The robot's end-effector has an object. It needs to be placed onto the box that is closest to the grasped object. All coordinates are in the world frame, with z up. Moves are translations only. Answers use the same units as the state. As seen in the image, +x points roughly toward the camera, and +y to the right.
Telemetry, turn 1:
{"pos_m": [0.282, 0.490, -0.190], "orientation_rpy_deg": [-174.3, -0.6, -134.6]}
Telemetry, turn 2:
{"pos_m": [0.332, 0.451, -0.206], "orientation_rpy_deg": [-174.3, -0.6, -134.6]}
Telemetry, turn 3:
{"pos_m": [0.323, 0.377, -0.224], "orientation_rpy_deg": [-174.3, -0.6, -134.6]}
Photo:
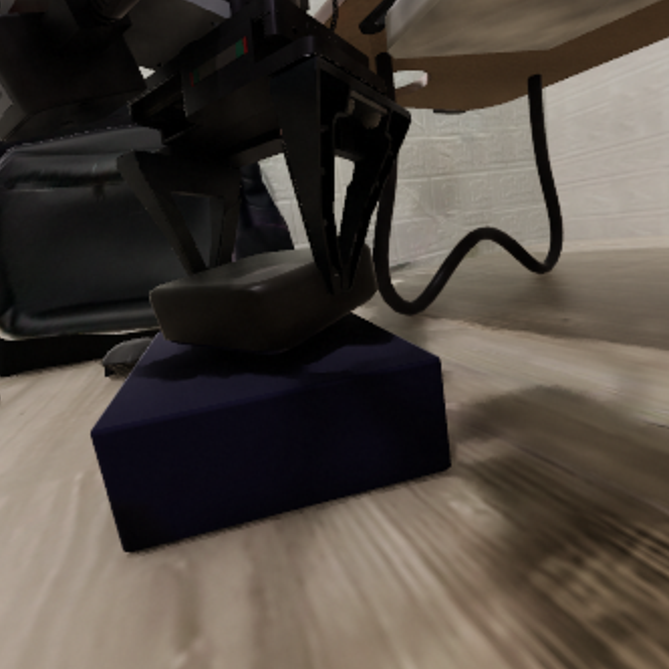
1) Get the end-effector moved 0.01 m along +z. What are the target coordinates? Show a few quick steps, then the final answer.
Now at [0.323, 0.377, -0.224]
Move by [0.000, 0.000, 0.010]
x: 0.323 + 0.000 = 0.323
y: 0.377 + 0.000 = 0.377
z: -0.224 + 0.010 = -0.214
=> [0.323, 0.377, -0.214]
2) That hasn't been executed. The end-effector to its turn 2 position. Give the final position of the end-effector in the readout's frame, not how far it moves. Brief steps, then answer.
Now at [0.323, 0.377, -0.224]
Move by [0.009, 0.074, 0.018]
x: 0.323 + 0.009 = 0.332
y: 0.377 + 0.074 = 0.451
z: -0.224 + 0.018 = -0.206
=> [0.332, 0.451, -0.206]
